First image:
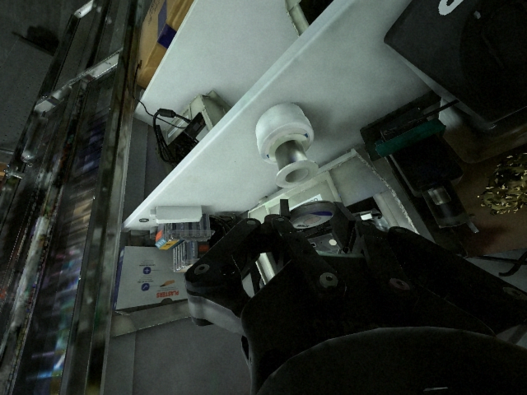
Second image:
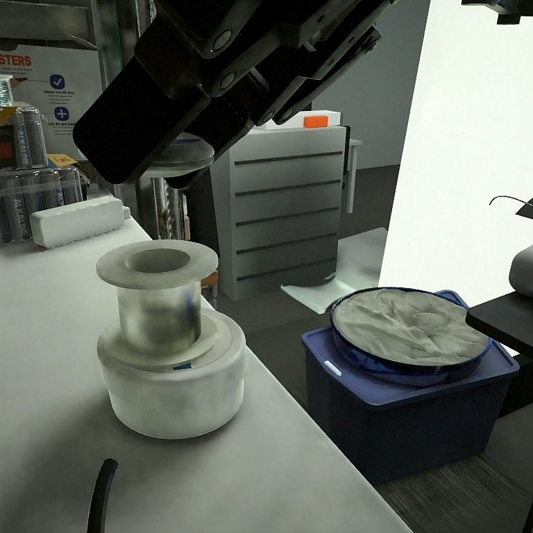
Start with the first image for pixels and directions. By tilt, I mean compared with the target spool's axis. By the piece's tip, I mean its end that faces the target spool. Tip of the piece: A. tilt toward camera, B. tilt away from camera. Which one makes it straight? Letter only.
A
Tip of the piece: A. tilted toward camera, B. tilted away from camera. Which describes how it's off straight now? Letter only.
B
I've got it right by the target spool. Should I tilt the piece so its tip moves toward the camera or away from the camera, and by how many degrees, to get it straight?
Tip toward the camera, 6°
